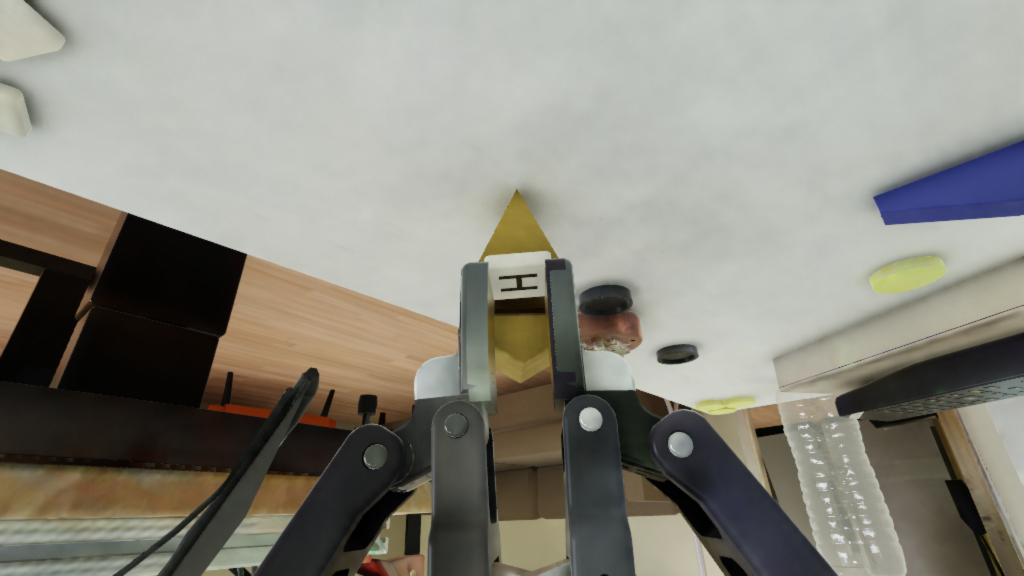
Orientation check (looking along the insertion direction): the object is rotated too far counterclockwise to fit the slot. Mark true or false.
True

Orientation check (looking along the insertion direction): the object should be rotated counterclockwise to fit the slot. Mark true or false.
False

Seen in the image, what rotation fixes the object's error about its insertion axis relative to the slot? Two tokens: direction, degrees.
clockwise 2

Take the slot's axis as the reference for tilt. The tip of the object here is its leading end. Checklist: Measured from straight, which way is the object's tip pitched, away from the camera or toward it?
The tip is pitched 3° toward the camera.

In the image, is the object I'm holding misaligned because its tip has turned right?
Yes

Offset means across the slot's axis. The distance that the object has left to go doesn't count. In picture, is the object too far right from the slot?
No

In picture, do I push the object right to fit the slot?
Yes

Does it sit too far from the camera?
No.

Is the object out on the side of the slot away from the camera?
No
